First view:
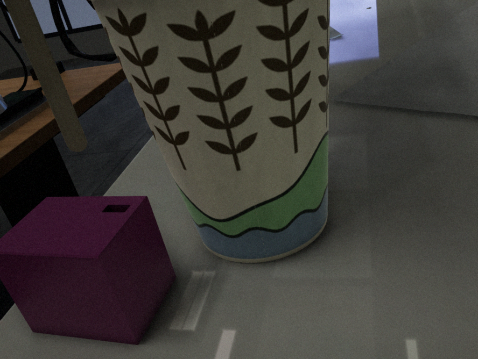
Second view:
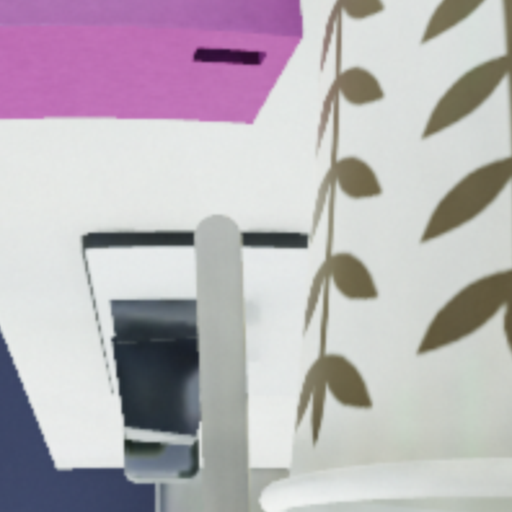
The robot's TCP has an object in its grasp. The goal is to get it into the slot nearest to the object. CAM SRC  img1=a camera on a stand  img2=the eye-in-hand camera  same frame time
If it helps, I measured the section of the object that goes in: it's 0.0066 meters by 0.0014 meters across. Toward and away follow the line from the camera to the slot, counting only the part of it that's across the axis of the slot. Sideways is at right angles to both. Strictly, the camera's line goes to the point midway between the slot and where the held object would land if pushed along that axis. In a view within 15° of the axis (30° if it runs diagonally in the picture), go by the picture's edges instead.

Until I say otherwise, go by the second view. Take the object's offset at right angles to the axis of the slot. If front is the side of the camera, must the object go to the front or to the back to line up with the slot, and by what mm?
To the front, 2 mm.
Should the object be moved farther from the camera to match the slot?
No
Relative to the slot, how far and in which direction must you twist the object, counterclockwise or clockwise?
Twist it 26° clockwise.
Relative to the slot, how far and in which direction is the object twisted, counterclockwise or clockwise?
It's twisted 26° counterclockwise.
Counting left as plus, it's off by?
3 mm
